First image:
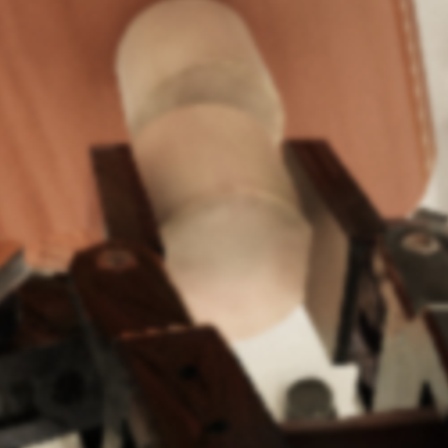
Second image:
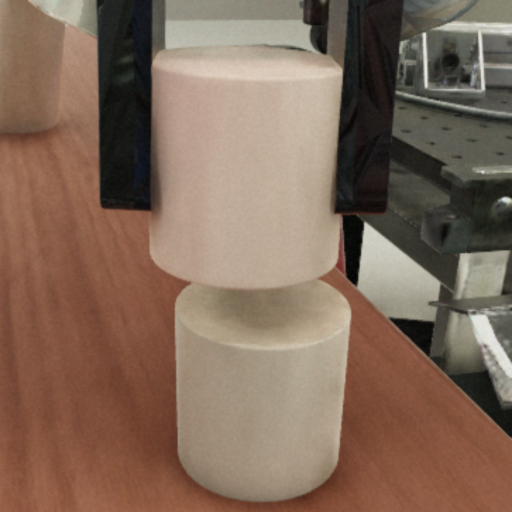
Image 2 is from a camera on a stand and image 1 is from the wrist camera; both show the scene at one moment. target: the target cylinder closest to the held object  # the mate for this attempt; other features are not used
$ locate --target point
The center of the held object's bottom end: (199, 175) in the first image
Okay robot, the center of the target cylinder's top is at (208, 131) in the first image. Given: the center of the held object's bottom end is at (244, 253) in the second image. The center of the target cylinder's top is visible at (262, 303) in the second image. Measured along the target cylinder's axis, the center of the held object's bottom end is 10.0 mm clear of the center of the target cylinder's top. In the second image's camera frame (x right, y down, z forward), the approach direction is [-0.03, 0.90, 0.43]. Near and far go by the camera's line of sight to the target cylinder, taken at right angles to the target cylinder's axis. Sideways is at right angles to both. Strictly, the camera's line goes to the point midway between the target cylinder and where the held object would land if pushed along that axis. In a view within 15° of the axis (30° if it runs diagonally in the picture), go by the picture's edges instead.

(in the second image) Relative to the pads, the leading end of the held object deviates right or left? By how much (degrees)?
0°
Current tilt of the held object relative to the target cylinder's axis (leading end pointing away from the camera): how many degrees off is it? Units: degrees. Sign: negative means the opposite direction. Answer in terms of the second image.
-2
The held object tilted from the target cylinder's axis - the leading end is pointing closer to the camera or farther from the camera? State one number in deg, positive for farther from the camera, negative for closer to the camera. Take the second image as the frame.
-2
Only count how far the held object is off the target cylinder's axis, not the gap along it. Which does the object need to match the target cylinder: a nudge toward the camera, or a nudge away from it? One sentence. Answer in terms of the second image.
It needs a nudge away from the camera.
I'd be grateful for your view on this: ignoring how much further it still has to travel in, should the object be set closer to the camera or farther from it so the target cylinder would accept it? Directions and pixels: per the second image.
farther
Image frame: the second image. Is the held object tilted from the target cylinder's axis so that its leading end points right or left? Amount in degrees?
0°
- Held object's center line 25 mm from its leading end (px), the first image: (226, 258)
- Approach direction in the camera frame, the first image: [-0.03, -0.51, 0.86]
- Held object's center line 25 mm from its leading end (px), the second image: (249, 89)
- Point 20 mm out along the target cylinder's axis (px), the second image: (268, 186)
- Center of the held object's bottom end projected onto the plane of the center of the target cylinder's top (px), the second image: (242, 310)
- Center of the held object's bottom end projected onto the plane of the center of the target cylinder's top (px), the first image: (189, 146)
